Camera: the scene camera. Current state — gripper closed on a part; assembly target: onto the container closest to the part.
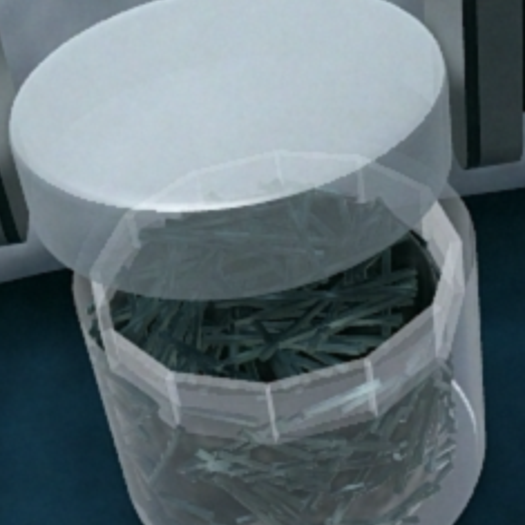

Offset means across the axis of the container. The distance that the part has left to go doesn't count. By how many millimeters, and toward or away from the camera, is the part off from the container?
6.9 mm away from the camera.
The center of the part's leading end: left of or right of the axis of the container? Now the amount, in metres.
Left, 0.0023 m
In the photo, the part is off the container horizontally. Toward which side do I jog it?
The right side
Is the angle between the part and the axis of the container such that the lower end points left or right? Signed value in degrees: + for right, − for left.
0
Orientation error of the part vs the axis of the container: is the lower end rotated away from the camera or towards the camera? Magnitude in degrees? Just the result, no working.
Towards, 1°
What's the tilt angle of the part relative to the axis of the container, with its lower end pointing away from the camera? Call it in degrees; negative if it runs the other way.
-1
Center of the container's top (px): [272, 256]
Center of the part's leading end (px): [237, 161]
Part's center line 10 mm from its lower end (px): [226, 95]
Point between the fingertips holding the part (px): [234, 146]
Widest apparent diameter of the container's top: 368 px
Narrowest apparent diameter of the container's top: 230 px
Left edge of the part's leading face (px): [29, 196]
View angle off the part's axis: 57°
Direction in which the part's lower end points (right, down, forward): [0.14, 0.82, 0.55]
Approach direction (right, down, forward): [0.14, 0.81, 0.56]
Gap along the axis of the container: 0.0107 m
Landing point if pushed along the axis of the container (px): [249, 227]
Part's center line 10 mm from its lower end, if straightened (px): [226, 95]
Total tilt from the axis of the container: 1°
